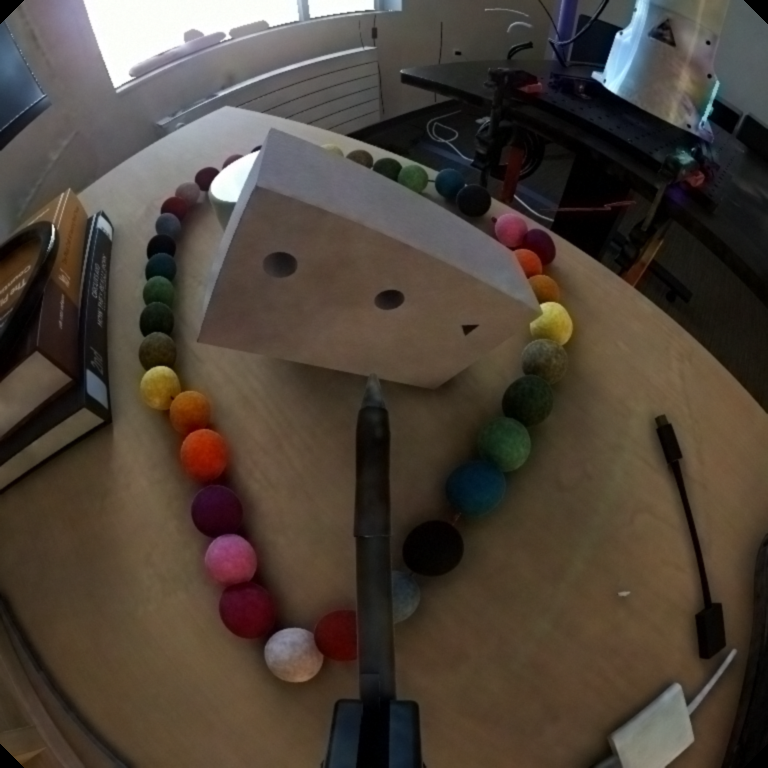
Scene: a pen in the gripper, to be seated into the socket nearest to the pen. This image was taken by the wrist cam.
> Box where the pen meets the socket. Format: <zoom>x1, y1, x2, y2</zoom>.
<zoom>290, 210, 600, 520</zoom>
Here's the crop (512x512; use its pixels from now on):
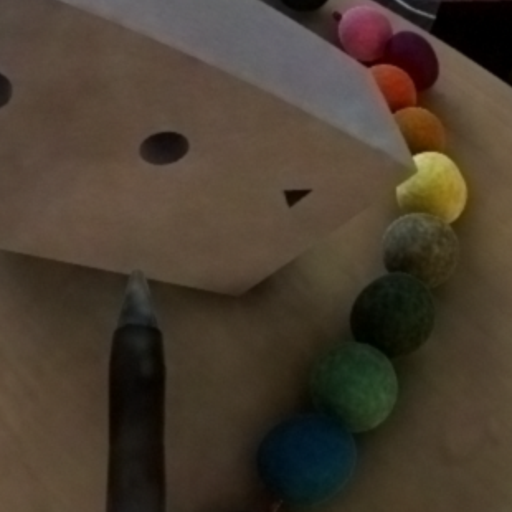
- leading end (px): (137, 272)
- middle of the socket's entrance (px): (164, 148)
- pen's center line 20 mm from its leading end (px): (138, 369)
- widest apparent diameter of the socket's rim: 50 px
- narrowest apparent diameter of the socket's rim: 32 px
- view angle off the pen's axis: 60°
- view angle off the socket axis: 50°
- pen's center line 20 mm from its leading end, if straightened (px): (151, 369)
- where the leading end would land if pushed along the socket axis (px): (120, 153)
